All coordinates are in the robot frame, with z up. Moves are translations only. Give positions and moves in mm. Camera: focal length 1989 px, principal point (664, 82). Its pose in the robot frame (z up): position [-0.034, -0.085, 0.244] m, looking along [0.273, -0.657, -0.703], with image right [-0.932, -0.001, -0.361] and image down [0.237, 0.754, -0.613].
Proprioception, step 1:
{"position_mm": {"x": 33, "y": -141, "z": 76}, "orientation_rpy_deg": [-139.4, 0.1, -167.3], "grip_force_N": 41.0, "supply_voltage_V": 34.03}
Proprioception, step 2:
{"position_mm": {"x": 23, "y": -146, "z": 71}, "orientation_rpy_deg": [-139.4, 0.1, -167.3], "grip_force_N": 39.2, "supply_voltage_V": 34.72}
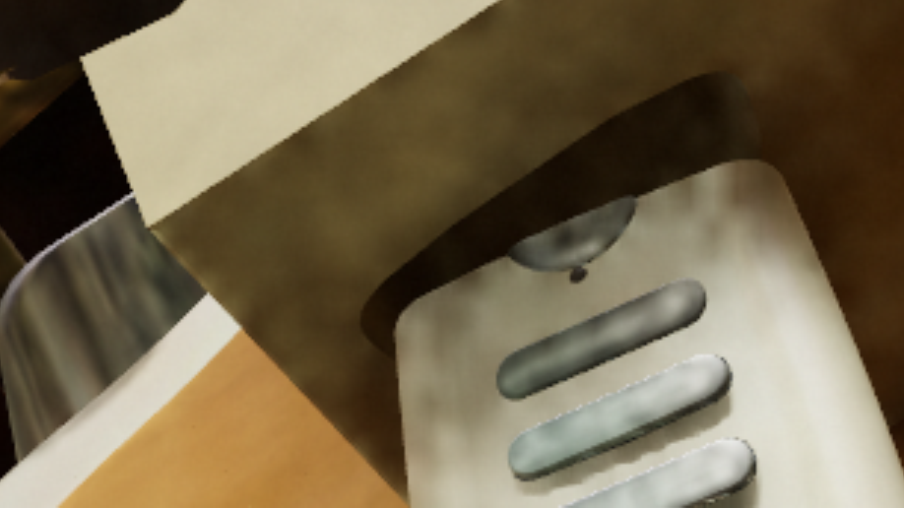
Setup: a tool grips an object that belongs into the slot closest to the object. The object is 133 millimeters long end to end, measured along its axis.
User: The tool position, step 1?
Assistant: {"x": 33, "y": -141, "z": 76}

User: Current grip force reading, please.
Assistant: 39.2 N

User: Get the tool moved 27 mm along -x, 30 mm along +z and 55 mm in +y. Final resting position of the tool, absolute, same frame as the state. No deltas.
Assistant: {"x": -4, "y": -91, "z": 101}
